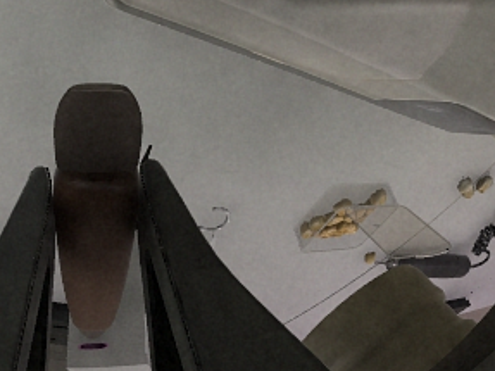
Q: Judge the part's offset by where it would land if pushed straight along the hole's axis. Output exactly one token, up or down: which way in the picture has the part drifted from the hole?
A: up
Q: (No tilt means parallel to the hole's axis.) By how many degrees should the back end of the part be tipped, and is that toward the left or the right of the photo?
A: 17°, toward the left.
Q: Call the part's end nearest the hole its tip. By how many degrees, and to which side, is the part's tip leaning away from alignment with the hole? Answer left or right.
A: 17 degrees, left
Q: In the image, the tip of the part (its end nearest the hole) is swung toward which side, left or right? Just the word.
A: left
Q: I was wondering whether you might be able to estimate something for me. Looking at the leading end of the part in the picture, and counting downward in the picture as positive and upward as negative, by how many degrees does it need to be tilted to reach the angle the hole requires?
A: +6°
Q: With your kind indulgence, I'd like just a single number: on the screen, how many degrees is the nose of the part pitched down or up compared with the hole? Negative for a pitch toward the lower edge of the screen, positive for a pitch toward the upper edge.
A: +6°
